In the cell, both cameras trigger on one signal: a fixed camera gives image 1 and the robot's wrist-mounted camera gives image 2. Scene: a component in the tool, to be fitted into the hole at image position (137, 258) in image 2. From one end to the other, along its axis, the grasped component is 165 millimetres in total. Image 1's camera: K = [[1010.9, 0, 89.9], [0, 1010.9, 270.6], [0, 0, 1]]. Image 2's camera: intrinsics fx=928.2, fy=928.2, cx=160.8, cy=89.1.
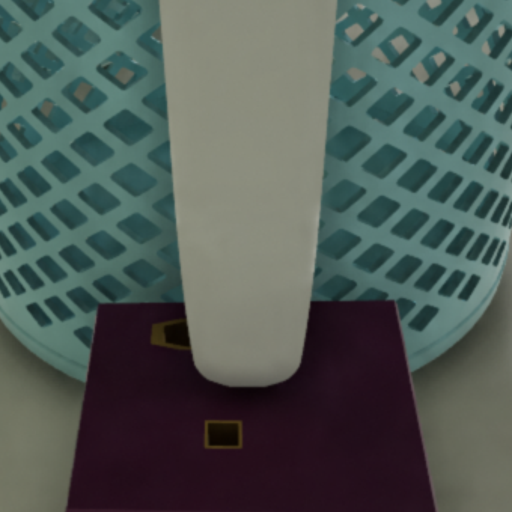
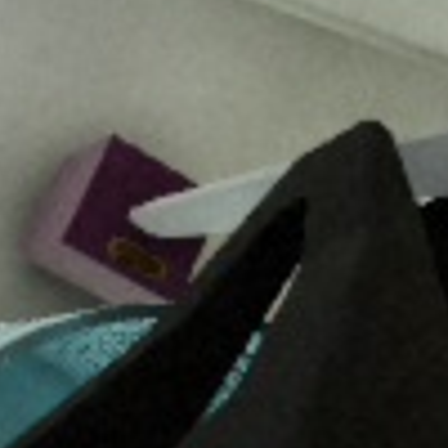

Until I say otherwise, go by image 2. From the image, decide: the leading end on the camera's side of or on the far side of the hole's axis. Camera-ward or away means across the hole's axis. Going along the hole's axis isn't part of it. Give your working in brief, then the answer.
Image 2: leading end at (143, 224), hole at (137, 258)
Image 1: leading end at (247, 380), hole at (223, 333)
Let g be the gap along the axis, d the offset away from image 2's camera, and s the offset downward in image 2
s ≈ -6.8 mm
In image 2 it looks 2.2 mm out along the axis: 0.39 g + 0.92 d + 0.04 s = 2.2
In image 1 it looks -4.2 mm out along the axis: 0.75 g - 0.39 d + 0.54 s = -4.2
Solving: g = 0.6 mm, d = 2.4 mm
Final answer: Far side
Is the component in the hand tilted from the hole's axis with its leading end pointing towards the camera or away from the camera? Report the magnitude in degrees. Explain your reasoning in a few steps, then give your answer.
Leading end at (143, 224)
50 mm back along its center line: (260, 202)
If it were straight, that would be at (262, 198)
The difference has a component of 2.0 px towards the camera
At about 5.24 px/mm, that's 2.0 / 5.24 = 0.4 mm
Its rear end leans asin(0.4 / 50) = 0° that way
Final answer: 0°
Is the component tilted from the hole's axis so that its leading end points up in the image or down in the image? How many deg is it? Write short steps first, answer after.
Leading end at (143, 224)
50 mm back along its center line: (260, 202)
If it were straight, that would be at (262, 198)
The difference has a component of 3.5 px down in the image
At about 6.14 px/mm, that's 3.5 / 6.14 = 0.6 mm
Its rear end leans asin(0.6 / 50) = 1° that way, so its leading end points up in the image
Final answer: 1° up
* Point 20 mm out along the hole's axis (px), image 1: (218, 154)
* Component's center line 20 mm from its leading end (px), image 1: (244, 192)
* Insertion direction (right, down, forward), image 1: [0.10, 0.78, 0.61]
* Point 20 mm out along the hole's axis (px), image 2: (177, 253)
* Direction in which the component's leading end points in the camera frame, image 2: [-0.40, 0.20, 0.89]
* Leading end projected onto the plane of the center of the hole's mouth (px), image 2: (142, 224)
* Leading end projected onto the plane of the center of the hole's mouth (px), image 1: (247, 384)
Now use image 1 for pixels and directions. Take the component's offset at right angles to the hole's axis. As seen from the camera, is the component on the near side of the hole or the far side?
near
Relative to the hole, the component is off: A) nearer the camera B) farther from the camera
A
